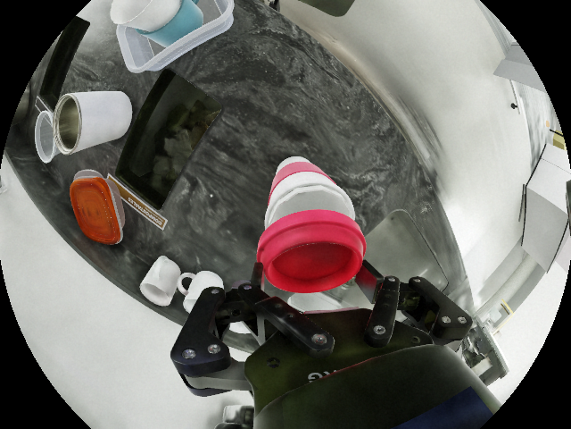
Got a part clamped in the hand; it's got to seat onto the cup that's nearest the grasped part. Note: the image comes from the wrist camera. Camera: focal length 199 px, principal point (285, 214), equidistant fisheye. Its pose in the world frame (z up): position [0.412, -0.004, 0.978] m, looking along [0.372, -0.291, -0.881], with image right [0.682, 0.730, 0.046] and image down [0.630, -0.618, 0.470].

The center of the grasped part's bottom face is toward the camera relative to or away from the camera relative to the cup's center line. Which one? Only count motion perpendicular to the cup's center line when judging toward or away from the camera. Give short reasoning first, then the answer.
Leading end at (311, 249), cup at (312, 229)
Gap along the axis ≈ 21.7 mm
Pushed straight on, it lands at (307, 235)
Its miss has a component of 3.8 px away from the camera
Scale that way ≈ 0.88 px/mm
Offset = 3.8 / 0.88 = 4.3 mm
Answer: Away
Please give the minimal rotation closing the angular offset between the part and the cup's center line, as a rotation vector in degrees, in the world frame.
[-10, -10, 0]
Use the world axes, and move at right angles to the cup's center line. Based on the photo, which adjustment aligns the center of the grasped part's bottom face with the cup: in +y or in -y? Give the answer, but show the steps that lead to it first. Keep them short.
Move right ≈ 6.0 mm, along [0.45, 0.90, 0.00]
Move away from the camera ≈ -4.4 mm, along [0.90, -0.45, 0.00]
y: 6.0 × 0.9 + -4.4 × -0.45 = 7.4 mm
Answer: +y
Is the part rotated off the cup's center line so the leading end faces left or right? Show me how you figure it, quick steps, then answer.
Leading end at (311, 249)
20 mm back along its center line: (313, 269)
If it were straight, that would be at (314, 265)
The difference has a component of 2.2 px left
At about 1.28 px/mm, that's 2.2 / 1.28 = 1.7 mm
Its rear end leans asin(1.7 / 20) = 5° that way, so its leading end points right
Answer: Right
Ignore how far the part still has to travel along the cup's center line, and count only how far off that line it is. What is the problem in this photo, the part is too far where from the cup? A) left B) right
A
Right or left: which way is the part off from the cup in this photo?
It's off to the left.
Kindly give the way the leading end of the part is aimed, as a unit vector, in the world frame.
[-0.17, 0.18, -0.97]
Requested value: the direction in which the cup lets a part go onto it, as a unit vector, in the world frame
[0.00, 0.00, -1.00]
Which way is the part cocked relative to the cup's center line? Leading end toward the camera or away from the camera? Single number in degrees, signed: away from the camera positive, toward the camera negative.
-13
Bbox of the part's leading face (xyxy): [257, 209, 362, 276]
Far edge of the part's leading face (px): (319, 274)
